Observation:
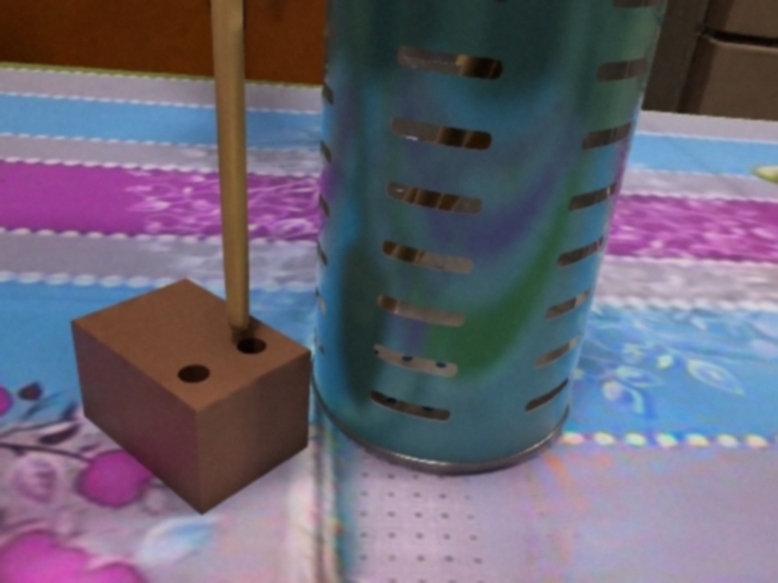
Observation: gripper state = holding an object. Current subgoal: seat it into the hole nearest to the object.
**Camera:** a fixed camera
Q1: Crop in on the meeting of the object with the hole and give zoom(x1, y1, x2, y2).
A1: zoom(130, 220, 320, 410)
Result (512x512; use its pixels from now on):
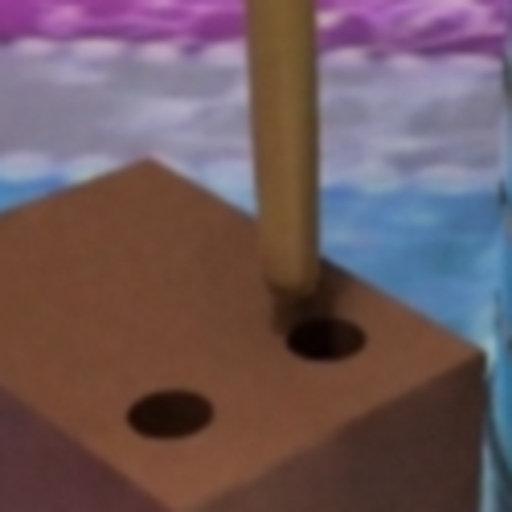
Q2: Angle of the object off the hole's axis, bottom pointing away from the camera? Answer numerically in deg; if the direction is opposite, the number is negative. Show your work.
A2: Bottom at [291, 297]
10 mm back along its center line: [287, 183]
If it were straight, that would be at [289, 194]
The difference has a component of 13.3 px away from the camera
At about 5.84 px/mm, that's 13.3 / 5.84 = 2.3 mm
Its back end leans asin(2.3 / 10) = 13° that way, so its bottom points toward the camera
Final answer: -13
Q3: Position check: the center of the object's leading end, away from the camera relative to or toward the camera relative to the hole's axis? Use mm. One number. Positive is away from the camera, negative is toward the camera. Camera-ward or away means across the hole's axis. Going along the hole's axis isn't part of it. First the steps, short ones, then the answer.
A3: Bottom at [291, 297], hole at [326, 339]
Gap along the axis ≈ 3.7 mm
Pushed straight in, it lands at [291, 334]
Its miss has a component of 5.9 px away from the camera
Scale that way ≈ 6.41 px/mm
Offset = 5.9 / 6.41 = 0.9 mm
Final answer: 0.9
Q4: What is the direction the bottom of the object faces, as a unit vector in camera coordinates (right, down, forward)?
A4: [-0.02, 0.96, 0.27]
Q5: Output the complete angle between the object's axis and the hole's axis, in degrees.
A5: 13°
